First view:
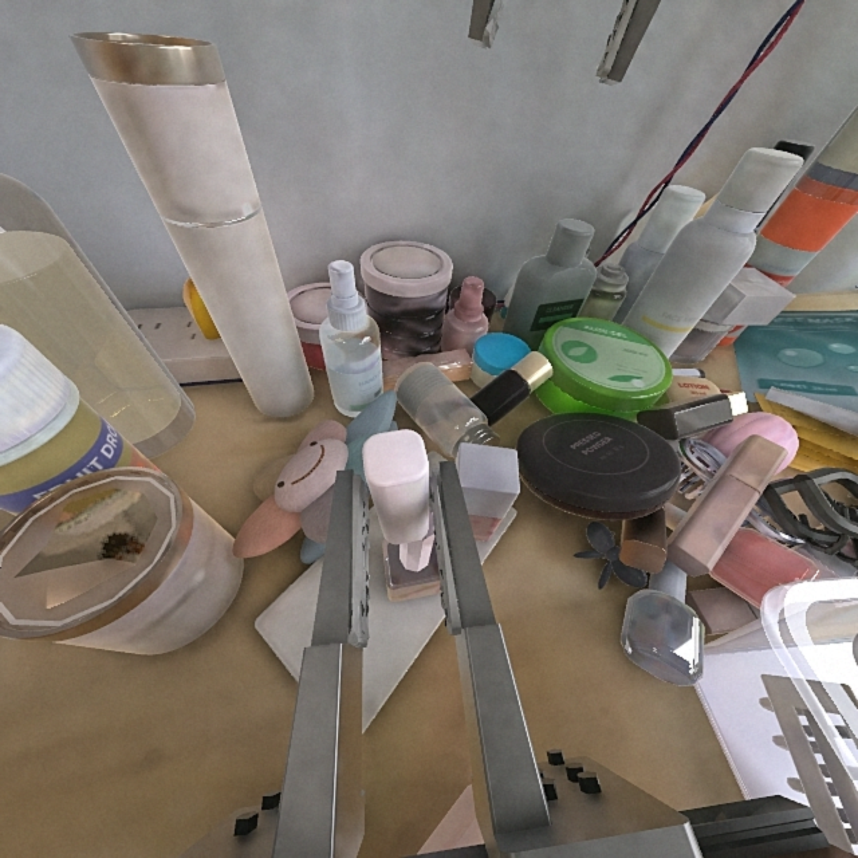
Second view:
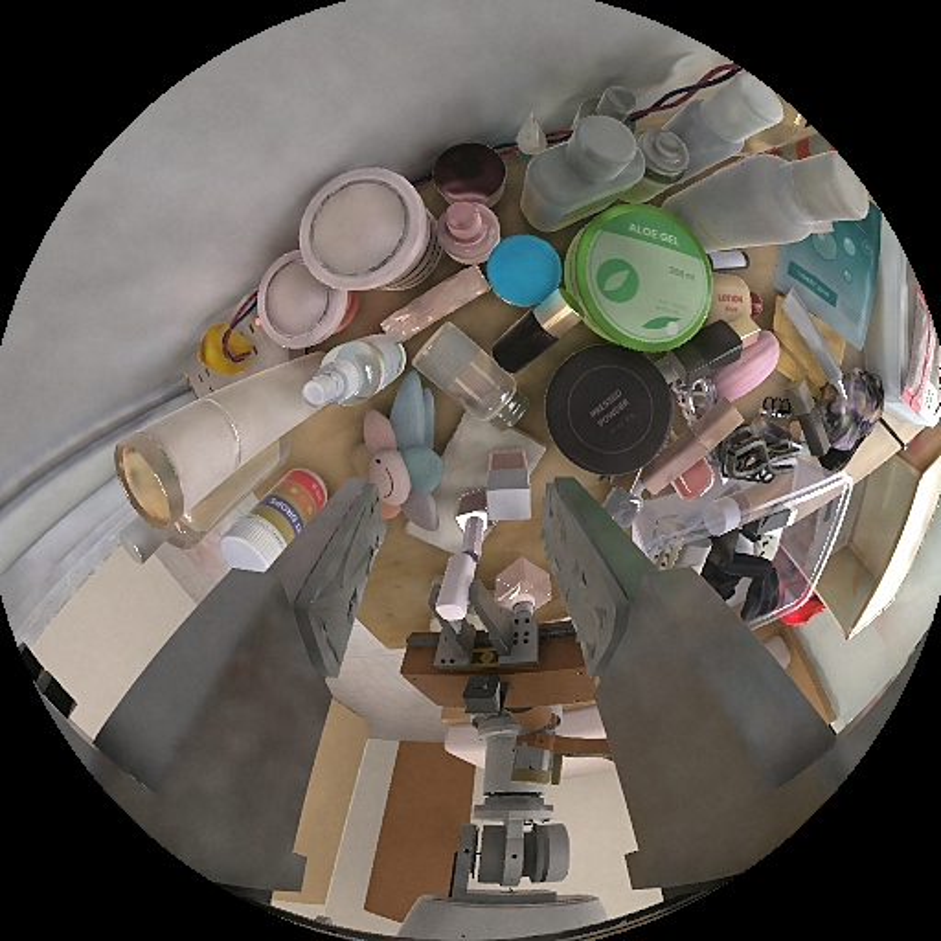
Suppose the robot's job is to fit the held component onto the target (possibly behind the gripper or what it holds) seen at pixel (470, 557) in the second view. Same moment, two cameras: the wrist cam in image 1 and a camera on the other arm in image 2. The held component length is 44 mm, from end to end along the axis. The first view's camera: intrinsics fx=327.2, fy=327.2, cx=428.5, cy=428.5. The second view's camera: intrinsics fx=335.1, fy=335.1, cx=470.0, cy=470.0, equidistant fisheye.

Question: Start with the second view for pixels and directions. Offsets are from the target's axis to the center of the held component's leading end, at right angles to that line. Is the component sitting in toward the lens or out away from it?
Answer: out
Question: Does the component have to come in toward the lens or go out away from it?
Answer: in
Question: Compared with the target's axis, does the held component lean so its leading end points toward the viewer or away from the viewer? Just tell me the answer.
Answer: toward
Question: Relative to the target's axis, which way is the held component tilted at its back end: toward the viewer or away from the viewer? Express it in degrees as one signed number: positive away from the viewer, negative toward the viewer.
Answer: 2
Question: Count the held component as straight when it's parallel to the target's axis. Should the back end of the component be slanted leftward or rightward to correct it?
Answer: It should be slanted rightward.
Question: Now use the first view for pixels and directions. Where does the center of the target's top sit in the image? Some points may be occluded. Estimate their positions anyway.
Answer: (419,521)
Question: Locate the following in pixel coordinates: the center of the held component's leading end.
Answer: (404,520)
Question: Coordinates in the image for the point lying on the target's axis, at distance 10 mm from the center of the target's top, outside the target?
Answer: (420,509)
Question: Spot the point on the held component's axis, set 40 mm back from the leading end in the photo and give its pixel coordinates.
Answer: (395,461)
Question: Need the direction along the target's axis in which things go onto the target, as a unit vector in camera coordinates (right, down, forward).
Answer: [-0.07, 0.62, 0.78]
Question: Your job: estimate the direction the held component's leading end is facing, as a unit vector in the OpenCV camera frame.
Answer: [0.00, 0.61, 0.79]
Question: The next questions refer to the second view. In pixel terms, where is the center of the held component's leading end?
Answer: (462,562)
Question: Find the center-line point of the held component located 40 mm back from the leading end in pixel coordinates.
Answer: (451,608)
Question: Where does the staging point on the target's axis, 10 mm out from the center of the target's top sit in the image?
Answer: (468,567)
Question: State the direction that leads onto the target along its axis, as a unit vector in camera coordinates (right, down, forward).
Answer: [0.09, -0.47, 0.88]
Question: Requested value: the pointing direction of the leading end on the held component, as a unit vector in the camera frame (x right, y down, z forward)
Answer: [0.15, -0.49, 0.86]
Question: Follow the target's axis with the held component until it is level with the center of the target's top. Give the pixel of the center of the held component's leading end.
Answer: (463,559)
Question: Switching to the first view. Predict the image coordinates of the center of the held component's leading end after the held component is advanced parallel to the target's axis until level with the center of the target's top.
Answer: (404,524)
